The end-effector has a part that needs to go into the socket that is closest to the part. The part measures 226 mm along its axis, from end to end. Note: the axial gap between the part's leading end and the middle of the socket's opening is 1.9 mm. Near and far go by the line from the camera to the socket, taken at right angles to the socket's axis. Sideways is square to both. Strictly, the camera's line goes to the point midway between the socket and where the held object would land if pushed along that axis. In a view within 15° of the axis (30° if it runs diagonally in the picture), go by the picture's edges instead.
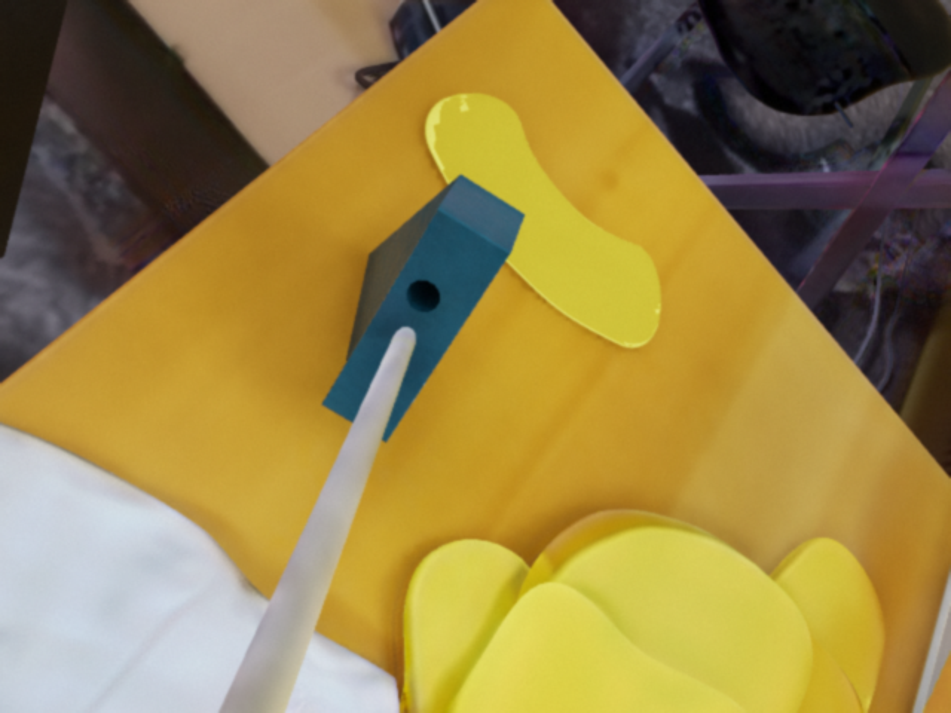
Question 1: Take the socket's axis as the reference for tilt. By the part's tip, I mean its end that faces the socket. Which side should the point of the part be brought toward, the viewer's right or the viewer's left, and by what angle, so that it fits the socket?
The viewer's right, 3°
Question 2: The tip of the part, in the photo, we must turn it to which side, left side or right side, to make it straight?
right
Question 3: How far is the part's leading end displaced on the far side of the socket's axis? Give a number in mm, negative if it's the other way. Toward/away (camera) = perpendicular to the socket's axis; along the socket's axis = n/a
8.9
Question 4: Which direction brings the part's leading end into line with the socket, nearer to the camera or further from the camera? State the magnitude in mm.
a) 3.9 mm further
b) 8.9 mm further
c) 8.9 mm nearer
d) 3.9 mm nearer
c
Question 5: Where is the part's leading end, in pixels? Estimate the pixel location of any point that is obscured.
x=407, y=333
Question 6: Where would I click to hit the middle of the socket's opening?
x=423, y=296
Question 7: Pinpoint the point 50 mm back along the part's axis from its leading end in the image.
x=357, y=455
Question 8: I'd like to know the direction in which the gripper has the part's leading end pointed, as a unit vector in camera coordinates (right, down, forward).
[0.10, -0.44, 0.89]
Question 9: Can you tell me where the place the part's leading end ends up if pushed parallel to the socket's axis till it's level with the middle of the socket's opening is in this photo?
x=409, y=329
